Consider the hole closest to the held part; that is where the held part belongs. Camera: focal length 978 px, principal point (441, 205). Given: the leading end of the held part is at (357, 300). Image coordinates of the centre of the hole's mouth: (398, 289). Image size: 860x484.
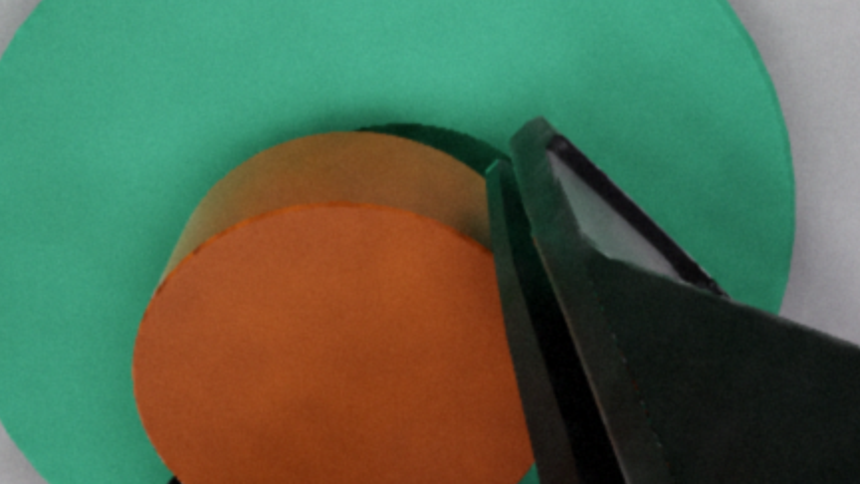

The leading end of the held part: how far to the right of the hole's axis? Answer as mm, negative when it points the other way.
-4
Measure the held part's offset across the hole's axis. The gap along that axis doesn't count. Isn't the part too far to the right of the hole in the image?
No
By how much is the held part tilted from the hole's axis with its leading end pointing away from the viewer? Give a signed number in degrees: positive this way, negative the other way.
-2
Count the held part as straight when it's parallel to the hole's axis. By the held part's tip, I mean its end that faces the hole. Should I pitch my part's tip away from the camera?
Yes.
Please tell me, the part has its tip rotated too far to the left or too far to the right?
Too far to the right.
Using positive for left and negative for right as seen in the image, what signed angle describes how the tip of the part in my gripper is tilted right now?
-7°
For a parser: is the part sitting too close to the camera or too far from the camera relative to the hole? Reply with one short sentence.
It is too close to the camera.
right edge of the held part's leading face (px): (540, 280)
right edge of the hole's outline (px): (567, 258)
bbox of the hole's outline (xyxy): [220, 123, 566, 433]
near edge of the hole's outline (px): (371, 126)
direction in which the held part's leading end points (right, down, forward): [-0.02, -0.44, 0.90]
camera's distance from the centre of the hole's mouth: 10.6 cm
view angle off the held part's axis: 32°
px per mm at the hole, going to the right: 9.3
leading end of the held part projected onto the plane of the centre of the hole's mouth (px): (353, 265)
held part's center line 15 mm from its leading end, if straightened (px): (369, 386)
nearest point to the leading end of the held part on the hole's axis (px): (406, 325)
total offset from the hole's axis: 6 mm
